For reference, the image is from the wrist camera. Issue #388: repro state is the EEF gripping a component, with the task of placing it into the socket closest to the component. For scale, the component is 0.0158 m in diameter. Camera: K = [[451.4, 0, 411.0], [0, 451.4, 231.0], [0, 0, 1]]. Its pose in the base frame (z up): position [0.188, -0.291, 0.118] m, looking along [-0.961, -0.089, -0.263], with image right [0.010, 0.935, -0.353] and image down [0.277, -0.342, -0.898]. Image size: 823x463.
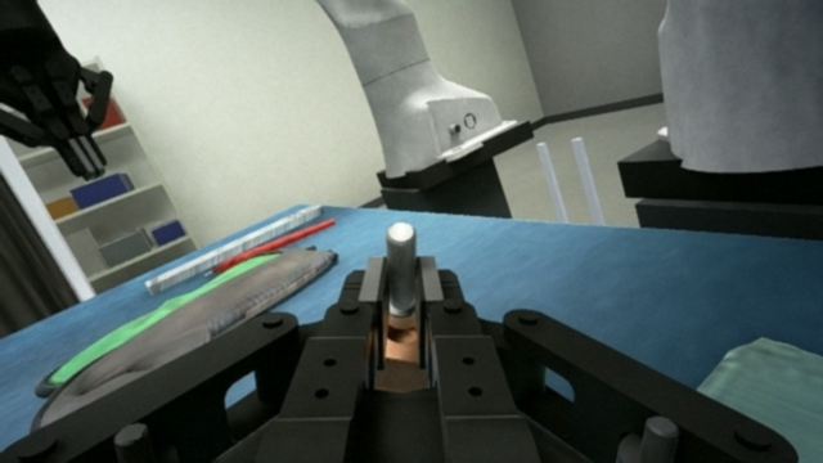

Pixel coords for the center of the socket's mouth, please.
(403, 326)
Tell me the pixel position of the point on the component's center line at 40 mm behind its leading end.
(401, 250)
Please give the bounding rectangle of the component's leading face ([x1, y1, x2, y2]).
[382, 295, 422, 330]
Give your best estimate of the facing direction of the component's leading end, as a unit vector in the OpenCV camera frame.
[0.00, 0.65, 0.76]
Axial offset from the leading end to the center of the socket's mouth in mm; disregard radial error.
6.1 mm
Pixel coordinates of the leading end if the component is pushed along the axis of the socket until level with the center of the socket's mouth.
(402, 322)
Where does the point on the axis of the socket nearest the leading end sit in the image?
(403, 316)
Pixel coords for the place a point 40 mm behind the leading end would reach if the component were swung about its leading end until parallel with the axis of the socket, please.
(402, 233)
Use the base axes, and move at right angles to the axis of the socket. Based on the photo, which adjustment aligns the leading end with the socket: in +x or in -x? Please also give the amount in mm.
+x, 1.8 mm
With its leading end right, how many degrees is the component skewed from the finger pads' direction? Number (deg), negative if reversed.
0
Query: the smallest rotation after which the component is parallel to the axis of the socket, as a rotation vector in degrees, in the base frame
[0, -11, 4]
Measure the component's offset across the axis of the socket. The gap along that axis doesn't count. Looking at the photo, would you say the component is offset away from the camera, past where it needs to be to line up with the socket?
Yes
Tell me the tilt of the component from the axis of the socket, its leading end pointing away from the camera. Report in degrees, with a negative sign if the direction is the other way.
+12
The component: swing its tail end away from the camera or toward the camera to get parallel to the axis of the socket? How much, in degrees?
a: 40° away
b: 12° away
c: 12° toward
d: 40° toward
b
